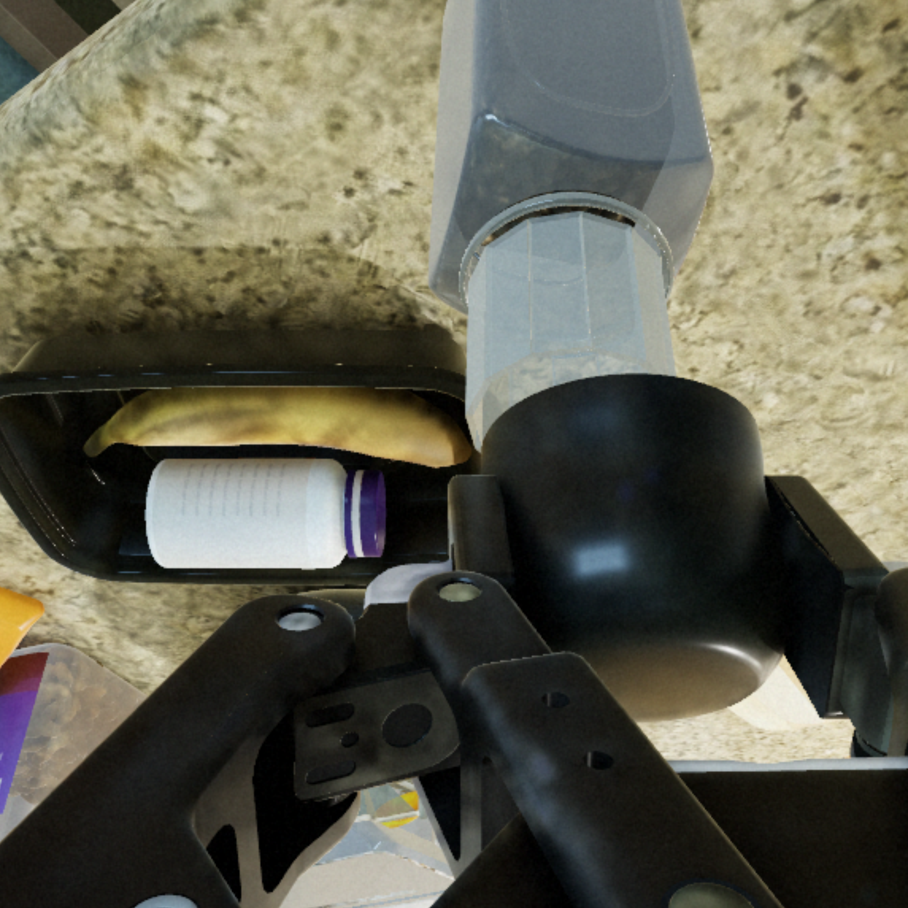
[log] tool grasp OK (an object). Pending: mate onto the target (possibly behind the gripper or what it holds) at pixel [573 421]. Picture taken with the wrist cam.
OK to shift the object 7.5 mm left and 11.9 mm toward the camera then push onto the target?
Not yet. That move goes the wrong way. Swing the object's rear end 7 degrees toward the camera, pivoting on its leading end. Shift the object 7.5 mm left and 11.9 mm away from the camera. Then push it straight on.
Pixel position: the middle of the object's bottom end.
(617, 452)
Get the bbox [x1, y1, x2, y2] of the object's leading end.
[481, 373, 758, 515]
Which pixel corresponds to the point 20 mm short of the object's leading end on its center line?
(625, 560)
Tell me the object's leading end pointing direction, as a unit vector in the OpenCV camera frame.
[0.02, -0.87, 0.49]
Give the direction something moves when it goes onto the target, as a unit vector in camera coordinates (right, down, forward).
[0.03, -0.80, 0.60]
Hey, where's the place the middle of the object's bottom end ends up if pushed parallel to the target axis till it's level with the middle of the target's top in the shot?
(611, 375)
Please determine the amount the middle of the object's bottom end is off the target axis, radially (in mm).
14.0
